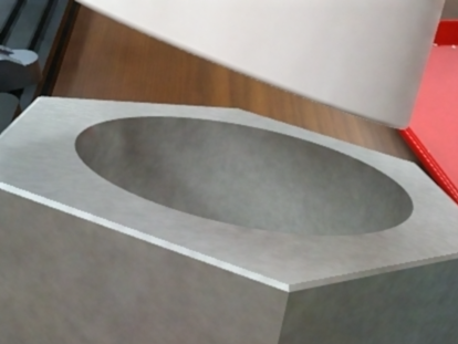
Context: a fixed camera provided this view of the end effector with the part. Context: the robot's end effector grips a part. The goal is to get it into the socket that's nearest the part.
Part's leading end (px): [247, 63]
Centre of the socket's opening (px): [254, 165]
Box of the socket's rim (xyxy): [75, 116, 413, 235]
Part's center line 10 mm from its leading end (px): [262, 18]
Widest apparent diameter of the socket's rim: 343 px
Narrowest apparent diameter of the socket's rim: 99 px
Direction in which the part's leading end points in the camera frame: [-0.37, 0.88, 0.28]
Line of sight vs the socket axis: 73°
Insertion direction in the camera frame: [-0.23, 0.89, 0.40]
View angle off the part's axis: 87°
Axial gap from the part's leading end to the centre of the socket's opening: 24 mm
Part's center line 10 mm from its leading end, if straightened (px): [255, 16]
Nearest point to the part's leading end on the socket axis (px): [272, 67]
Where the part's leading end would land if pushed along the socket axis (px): [231, 165]
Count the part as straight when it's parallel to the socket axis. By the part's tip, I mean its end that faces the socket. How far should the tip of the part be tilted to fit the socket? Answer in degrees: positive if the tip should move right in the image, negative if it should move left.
+9°
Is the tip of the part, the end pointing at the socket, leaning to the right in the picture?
No
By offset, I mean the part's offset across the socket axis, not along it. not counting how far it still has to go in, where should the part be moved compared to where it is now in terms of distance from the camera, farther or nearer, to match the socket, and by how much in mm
farther, 3 mm
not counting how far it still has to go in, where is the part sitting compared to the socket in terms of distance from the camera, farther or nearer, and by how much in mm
nearer, 3 mm
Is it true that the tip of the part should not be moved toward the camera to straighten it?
Yes
